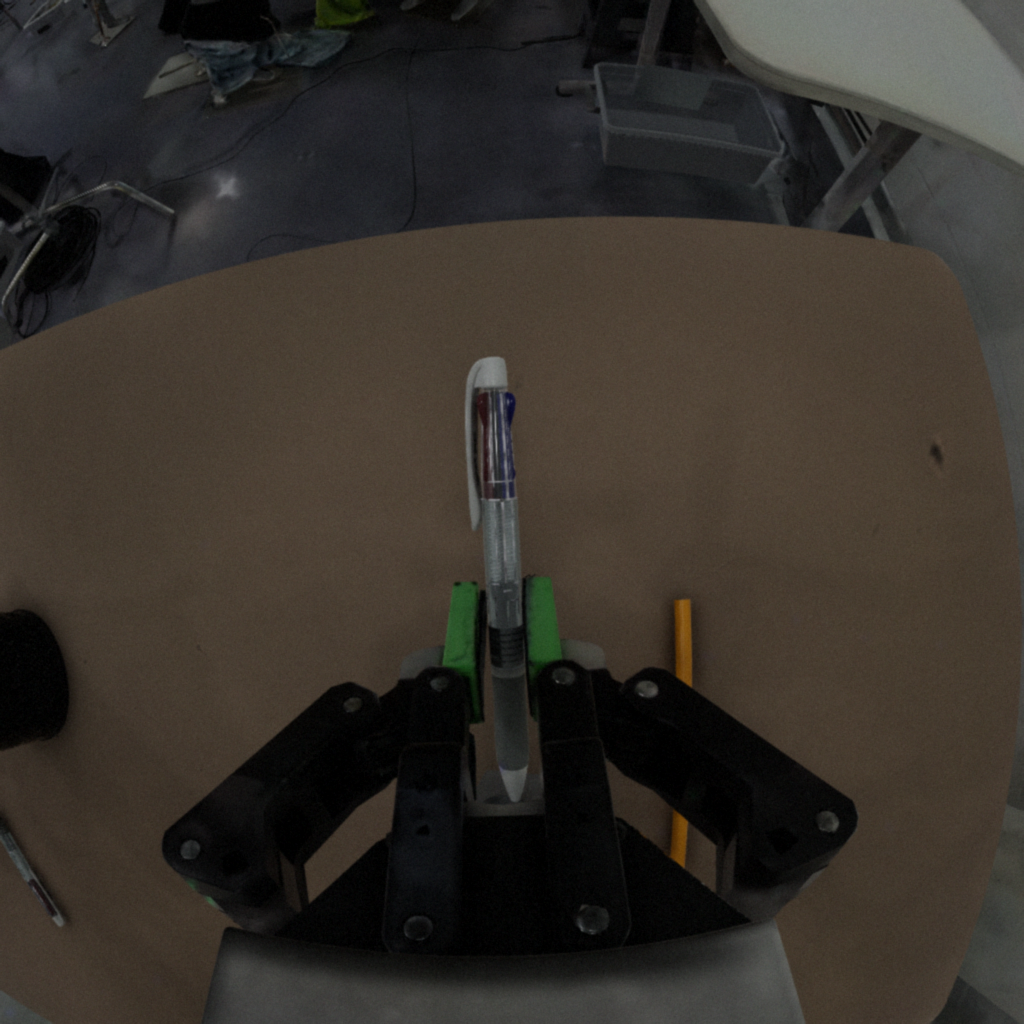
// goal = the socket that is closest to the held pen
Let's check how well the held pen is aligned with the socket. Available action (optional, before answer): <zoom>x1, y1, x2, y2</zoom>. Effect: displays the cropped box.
<zoom>440, 680, 590, 830</zoom>
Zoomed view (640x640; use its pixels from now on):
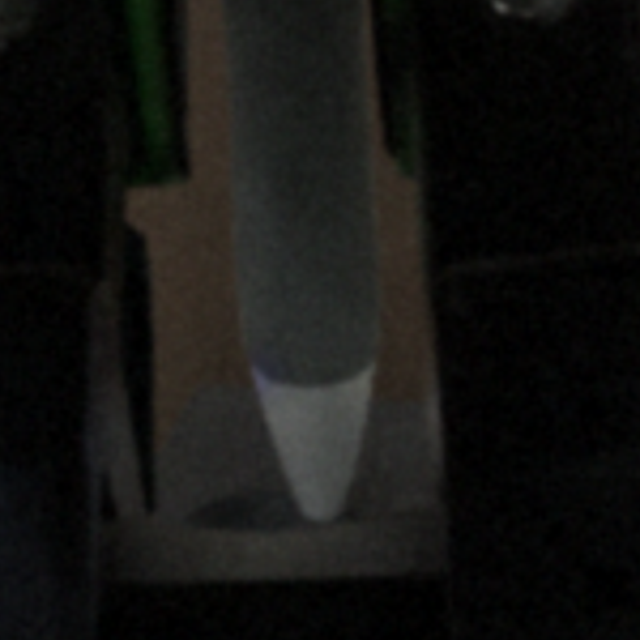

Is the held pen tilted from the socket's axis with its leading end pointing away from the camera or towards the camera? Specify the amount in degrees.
away, 1 degree

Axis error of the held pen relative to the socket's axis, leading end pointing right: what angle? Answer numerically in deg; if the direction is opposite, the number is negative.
0

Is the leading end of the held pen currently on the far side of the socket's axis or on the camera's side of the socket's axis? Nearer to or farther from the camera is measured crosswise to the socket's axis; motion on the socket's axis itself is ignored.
far side

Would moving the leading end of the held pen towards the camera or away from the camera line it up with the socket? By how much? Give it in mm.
towards, 4.2 mm

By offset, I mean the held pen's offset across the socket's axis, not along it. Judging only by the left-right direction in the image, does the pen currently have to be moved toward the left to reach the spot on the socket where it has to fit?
Yes

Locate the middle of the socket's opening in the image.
[265, 547]

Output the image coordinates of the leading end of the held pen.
[321, 509]

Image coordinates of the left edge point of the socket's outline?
[164, 552]

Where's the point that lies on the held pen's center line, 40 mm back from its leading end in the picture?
[298, 88]

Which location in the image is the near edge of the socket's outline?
[268, 608]

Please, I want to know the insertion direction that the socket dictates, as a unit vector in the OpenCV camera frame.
[0.05, 0.99, 0.10]

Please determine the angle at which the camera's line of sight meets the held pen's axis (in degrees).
52 degrees

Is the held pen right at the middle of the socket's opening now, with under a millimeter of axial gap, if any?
yes

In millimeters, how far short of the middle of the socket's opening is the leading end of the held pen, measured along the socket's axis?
0.4 mm

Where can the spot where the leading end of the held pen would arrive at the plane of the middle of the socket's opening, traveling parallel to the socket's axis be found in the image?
[321, 513]
